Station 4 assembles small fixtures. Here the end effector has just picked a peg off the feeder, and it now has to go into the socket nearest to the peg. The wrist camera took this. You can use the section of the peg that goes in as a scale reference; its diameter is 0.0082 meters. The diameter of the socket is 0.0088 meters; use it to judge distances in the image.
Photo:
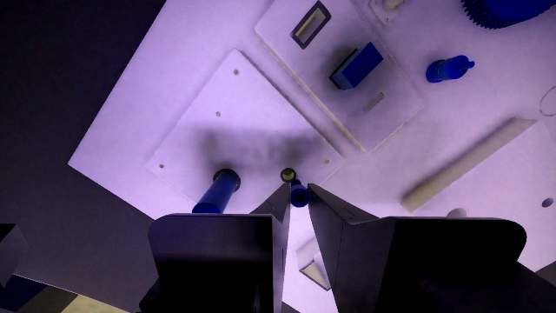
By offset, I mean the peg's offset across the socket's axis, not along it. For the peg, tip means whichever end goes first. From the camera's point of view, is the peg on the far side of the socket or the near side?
The far side

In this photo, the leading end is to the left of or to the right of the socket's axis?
Right

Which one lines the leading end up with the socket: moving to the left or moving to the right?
Left

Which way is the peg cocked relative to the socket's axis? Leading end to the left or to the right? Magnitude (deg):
0.2° right

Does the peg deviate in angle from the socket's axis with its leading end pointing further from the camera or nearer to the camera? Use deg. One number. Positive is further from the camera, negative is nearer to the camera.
9.1

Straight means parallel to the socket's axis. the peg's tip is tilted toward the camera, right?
no

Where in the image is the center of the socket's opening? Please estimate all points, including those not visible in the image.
(288, 175)

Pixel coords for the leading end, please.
(295, 183)

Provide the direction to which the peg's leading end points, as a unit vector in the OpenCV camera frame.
[0.02, -0.15, 0.99]

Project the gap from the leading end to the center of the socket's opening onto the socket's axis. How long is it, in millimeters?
1.4 mm

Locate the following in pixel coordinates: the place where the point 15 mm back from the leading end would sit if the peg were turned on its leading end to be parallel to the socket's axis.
(298, 193)

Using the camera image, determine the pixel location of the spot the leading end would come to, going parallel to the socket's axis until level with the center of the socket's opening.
(295, 182)
